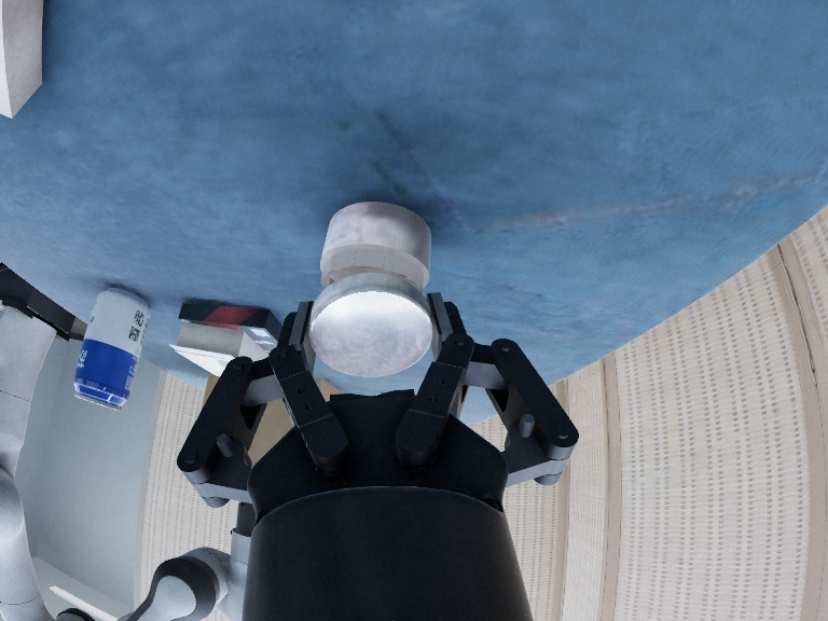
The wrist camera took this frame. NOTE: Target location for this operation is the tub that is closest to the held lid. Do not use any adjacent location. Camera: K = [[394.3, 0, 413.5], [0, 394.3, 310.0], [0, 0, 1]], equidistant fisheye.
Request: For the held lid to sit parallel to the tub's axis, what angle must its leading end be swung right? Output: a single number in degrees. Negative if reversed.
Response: +6.0
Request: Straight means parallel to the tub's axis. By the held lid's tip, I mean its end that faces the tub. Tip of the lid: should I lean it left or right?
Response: Right.
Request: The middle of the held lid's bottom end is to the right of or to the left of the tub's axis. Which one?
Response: right
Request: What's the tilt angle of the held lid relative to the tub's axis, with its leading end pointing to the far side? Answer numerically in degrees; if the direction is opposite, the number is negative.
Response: +26.8
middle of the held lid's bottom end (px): [371, 320]
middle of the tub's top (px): [371, 291]
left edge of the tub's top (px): [320, 284]
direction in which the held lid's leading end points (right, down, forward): [-0.10, -0.66, 0.75]
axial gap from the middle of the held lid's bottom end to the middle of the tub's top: 15.2 mm
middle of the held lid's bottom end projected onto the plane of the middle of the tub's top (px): [374, 292]
